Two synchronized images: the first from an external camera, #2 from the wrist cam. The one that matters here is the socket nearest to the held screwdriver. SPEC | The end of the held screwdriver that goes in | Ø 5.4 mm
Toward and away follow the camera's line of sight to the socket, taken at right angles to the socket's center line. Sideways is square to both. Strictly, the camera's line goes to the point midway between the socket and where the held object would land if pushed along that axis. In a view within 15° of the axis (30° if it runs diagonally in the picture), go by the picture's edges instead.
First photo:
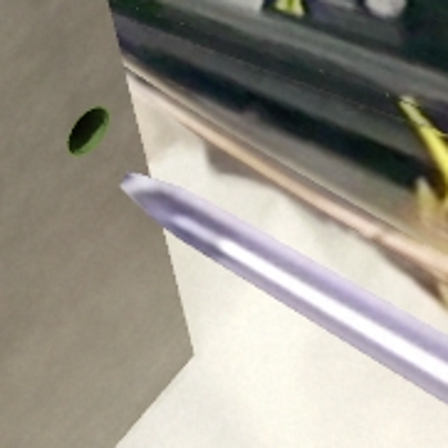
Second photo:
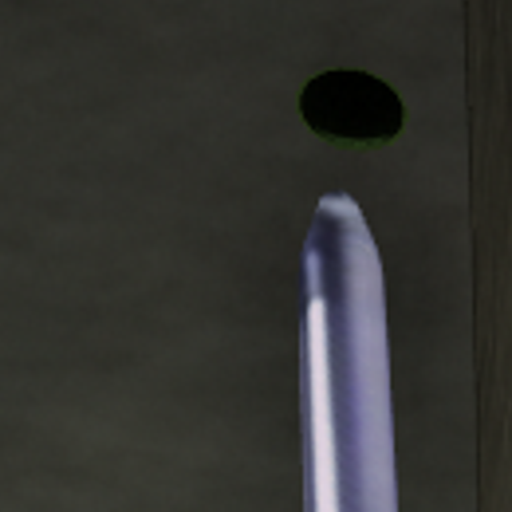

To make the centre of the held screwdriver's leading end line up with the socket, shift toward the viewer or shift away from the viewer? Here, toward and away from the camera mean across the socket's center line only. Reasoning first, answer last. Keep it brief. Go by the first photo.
The first photo: leading end at (125, 179), socket at (88, 131)
The second photo: leading end at (337, 202), socket at (351, 109)
Let g be the gap along the axis, d the offset away from the first photo's camera, and s the offset downward in the first photo
s ≈ 1.6 mm
In the first photo it looks 6.8 mm out along the axis: 0.85 g + 0.52 d - 0.01 s = 6.8
In the second photo it looks 1.5 mm across the axis (right is positive): 0.63 d - 0.78 s = 1.5
Solving: g = 5.4 mm, d = 4.4 mm
=> Toward
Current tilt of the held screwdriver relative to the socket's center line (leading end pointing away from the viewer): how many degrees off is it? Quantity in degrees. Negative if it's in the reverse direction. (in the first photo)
-11
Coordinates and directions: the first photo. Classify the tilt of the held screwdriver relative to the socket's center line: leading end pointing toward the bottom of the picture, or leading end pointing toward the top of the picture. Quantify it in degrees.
Down, 10 deg
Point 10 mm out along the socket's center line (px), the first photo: (150, 181)
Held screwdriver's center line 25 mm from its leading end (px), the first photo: (346, 309)
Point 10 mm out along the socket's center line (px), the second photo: (320, 183)
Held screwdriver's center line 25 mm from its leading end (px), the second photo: (350, 454)
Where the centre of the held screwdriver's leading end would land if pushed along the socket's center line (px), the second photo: (353, 162)
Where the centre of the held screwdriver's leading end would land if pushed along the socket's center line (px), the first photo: (94, 153)
